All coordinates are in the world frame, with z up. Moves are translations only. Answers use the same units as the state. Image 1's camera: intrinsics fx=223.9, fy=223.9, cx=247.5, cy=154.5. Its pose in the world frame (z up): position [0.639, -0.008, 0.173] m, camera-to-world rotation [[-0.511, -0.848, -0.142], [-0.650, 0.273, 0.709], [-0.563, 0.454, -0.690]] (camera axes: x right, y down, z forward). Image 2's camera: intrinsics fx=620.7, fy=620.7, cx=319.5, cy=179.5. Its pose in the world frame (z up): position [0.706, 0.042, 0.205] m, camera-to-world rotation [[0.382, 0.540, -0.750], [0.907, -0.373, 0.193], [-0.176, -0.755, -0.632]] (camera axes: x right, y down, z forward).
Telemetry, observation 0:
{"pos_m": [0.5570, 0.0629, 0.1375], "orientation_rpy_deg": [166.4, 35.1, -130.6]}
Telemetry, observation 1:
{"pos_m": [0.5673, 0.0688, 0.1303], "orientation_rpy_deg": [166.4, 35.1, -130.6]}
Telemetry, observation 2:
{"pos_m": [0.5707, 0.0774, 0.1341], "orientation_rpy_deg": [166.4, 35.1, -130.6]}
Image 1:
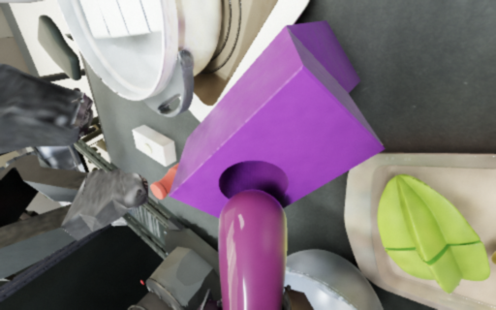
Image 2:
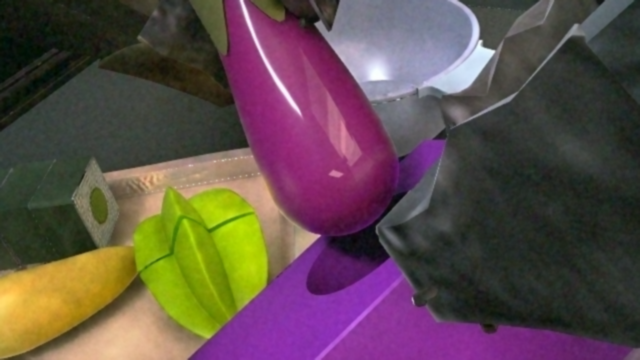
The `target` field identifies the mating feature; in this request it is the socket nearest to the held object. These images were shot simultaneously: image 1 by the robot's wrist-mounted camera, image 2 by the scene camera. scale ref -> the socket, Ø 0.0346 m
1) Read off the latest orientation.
[166.4, 35.1, -130.6]

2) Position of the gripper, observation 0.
[0.5570, 0.0629, 0.1375]

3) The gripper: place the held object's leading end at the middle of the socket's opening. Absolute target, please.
[0.5729, 0.0766, 0.1325]
